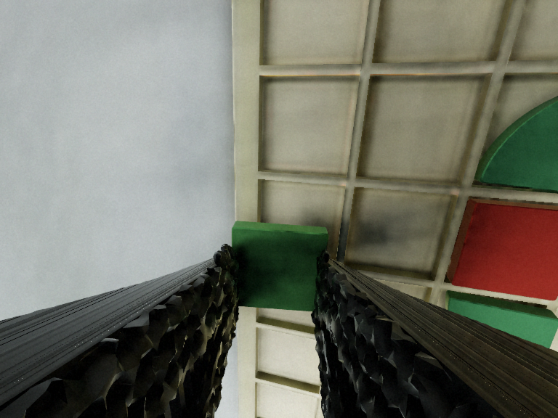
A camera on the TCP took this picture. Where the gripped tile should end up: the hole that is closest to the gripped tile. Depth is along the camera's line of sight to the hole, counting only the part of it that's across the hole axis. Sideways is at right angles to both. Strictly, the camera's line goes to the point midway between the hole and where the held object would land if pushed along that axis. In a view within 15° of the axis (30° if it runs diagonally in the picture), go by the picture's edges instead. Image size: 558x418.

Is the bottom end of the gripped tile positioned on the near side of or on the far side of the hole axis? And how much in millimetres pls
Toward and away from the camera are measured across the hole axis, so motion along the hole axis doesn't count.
far side, 9.5 mm
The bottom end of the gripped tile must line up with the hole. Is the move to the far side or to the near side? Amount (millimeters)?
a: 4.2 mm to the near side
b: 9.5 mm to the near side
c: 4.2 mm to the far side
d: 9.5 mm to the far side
b
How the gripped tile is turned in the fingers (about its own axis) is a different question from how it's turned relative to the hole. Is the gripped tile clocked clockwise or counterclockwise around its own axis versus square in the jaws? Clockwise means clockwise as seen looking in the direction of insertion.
clockwise
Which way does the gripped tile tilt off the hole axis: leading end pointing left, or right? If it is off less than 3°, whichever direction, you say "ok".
left
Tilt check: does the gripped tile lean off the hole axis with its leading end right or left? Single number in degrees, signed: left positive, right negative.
11
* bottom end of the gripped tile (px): [277, 263]
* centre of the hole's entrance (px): [297, 223]
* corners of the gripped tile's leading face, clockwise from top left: [234, 220], [326, 226], [316, 302], [234, 295]
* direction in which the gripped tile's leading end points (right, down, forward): [0.03, -0.34, 0.94]
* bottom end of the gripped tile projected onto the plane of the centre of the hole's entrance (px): [285, 246]
